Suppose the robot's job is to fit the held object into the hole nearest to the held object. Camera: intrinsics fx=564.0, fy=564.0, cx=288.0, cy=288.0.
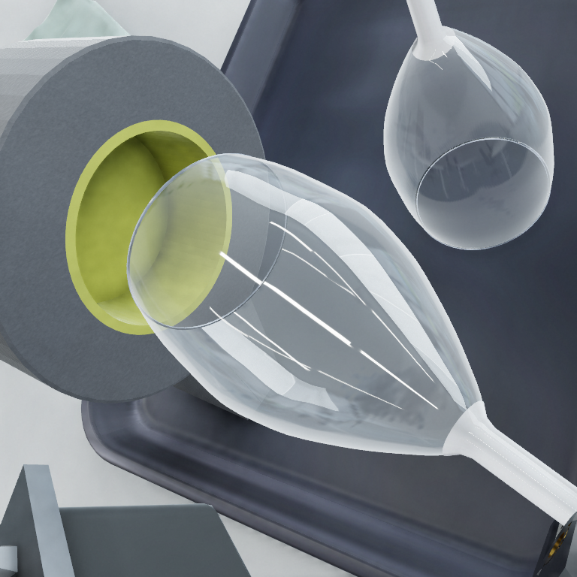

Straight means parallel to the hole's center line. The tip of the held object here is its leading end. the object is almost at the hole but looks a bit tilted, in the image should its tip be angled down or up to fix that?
its tip should be angled down.
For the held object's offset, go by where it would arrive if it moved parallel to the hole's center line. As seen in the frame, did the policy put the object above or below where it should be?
Below
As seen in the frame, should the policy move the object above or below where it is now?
Above
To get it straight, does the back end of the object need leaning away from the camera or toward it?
Away from the camera
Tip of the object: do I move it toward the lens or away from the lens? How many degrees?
Toward the lens, 6°
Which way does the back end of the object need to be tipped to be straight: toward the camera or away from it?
The back end needs to be tipped away from the camera.
